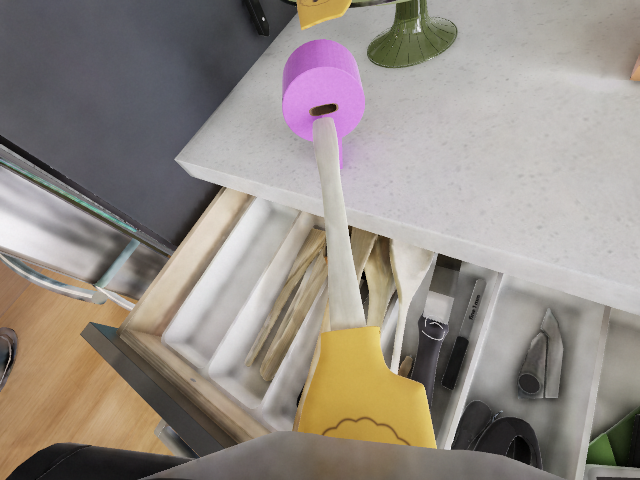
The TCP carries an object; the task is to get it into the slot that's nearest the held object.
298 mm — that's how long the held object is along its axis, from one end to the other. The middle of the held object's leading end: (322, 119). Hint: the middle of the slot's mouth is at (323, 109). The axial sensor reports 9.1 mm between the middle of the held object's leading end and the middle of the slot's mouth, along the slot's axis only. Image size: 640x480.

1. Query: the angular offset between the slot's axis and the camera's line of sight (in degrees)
35°

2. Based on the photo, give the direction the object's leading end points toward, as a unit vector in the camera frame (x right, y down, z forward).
[-0.06, -0.83, 0.55]

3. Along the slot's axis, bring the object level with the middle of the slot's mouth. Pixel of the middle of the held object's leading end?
(322, 112)

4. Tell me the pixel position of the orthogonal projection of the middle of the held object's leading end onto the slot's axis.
(324, 116)

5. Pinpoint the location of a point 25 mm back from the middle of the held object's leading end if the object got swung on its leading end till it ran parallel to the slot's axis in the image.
(324, 138)

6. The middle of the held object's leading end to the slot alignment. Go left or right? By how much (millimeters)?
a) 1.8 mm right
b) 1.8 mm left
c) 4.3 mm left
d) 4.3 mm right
a

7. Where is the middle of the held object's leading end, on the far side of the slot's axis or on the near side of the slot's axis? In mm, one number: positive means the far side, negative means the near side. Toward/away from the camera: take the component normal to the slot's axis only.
2.8

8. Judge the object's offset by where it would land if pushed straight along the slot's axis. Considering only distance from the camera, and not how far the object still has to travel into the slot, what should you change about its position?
Move it closer to the camera

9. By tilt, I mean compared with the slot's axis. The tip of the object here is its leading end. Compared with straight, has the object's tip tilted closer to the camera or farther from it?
Farther from the camera.
